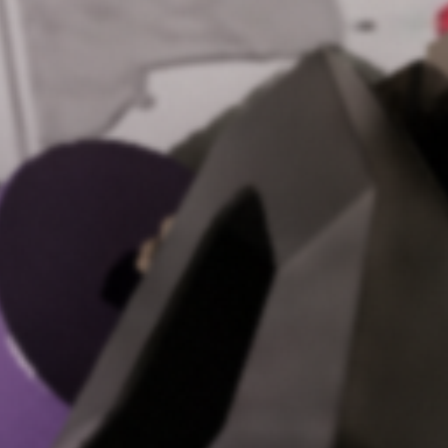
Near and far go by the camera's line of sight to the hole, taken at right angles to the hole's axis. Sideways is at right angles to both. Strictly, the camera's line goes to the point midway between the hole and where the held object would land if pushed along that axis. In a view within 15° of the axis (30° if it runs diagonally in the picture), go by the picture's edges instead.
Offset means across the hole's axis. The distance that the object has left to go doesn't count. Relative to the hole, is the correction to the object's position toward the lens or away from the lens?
Away from the lens

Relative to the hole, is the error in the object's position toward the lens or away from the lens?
Toward the lens

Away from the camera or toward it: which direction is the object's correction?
Away from the camera.

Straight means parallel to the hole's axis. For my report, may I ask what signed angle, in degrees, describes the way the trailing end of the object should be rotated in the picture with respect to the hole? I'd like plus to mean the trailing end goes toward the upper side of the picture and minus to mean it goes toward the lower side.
+5.9°
